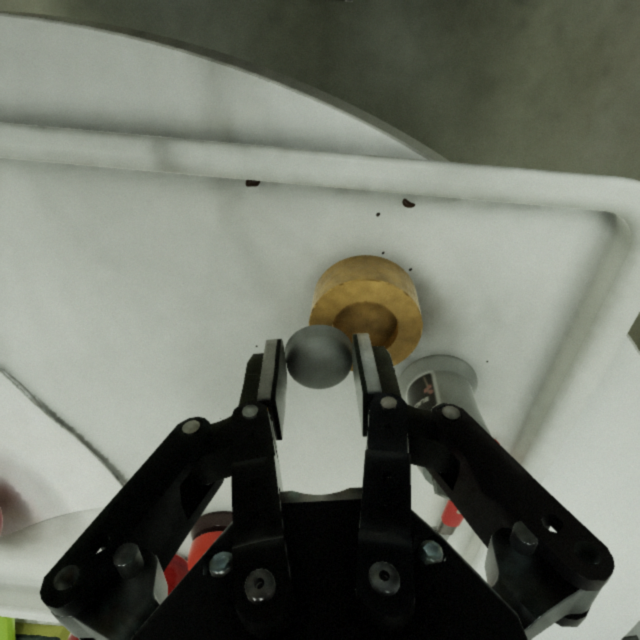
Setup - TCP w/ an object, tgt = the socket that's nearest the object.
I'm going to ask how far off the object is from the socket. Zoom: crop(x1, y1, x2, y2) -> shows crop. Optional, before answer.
crop(220, 180, 500, 460)
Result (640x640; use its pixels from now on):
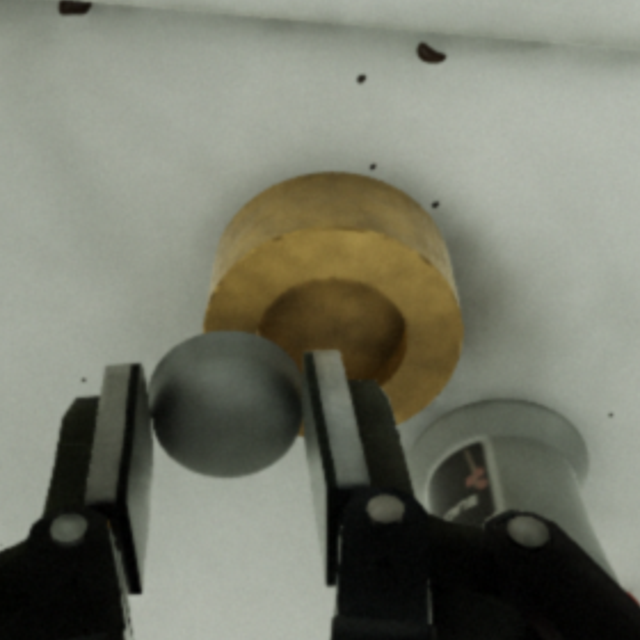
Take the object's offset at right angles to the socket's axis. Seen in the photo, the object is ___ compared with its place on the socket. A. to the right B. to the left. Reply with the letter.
B
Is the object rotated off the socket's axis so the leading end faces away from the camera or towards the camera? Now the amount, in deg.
away, 1°
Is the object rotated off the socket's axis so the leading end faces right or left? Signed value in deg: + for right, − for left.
-6
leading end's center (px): (226, 395)
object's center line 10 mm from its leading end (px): (227, 428)
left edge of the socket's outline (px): (256, 338)
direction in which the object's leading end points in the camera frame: [-0.03, -0.55, 0.84]
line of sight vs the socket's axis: 35°
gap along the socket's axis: 18.7 mm
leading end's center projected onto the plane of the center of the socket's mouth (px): (233, 339)
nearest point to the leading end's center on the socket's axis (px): (332, 398)
